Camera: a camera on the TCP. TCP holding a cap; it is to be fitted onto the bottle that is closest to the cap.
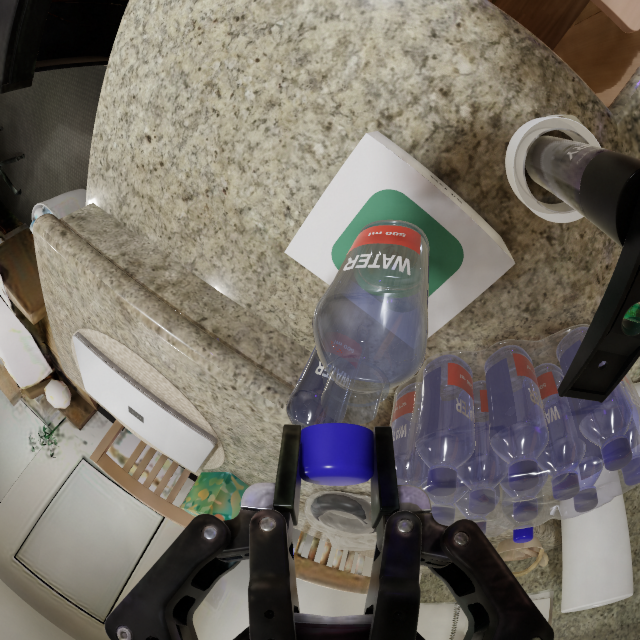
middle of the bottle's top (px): (347, 407)
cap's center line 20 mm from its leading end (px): (335, 481)
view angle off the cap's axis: 72°
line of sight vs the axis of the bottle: 53°
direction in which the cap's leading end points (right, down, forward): [0.04, -0.78, 0.62]
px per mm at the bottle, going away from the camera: 1.4
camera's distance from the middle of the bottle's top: 13.9 cm
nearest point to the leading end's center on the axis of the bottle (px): (340, 430)
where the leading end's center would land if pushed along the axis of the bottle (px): (344, 412)

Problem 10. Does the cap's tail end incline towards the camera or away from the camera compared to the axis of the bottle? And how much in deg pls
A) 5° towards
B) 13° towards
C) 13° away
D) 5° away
C

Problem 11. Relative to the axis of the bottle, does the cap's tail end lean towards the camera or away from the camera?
away

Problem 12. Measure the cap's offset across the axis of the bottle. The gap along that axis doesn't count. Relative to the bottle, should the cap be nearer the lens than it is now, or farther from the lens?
Nearer

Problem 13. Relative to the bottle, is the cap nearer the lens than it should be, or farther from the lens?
Farther

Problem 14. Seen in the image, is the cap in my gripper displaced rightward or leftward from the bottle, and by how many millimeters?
Leftward, 0.9 mm

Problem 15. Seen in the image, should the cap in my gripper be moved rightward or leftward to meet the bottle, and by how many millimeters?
Rightward, 0.9 mm

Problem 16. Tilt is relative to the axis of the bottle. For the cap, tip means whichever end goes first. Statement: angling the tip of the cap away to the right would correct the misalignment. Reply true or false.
true

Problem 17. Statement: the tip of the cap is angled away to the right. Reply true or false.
false
